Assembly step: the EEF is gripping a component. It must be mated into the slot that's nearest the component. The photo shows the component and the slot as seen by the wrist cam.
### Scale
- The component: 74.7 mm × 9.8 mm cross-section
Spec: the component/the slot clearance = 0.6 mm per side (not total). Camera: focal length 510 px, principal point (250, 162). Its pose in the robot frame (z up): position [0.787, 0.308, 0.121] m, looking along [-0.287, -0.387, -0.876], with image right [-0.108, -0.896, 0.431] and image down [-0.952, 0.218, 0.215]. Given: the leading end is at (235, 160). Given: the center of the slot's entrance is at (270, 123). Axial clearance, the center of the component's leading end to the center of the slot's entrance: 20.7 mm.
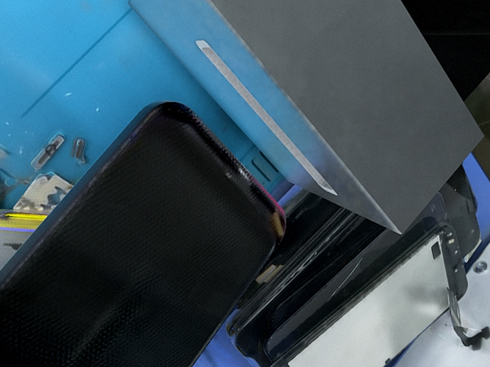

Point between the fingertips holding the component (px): (60, 336)
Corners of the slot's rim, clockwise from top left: (199, 47), (210, 47), (333, 191), (319, 184)
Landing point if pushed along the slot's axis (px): (274, 118)
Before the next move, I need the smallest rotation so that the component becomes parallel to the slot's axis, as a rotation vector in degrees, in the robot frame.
[-7, -5, -1]
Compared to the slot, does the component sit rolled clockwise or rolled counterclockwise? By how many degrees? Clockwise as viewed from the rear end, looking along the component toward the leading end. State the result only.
Clockwise, 8°
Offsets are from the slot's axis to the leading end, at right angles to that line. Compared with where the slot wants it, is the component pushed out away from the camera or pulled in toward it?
Pulled in
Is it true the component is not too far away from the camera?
Yes
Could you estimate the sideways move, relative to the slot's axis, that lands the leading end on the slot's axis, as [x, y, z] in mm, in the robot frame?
[-3.5, -2.5, -8.3]
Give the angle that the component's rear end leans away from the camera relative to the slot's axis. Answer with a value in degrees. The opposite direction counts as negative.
-8
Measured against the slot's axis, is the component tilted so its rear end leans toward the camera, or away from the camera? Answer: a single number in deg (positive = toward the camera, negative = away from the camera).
8
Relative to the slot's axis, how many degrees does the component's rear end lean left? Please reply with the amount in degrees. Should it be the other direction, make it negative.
-5
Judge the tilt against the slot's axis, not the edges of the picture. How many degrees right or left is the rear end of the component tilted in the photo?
5° right.
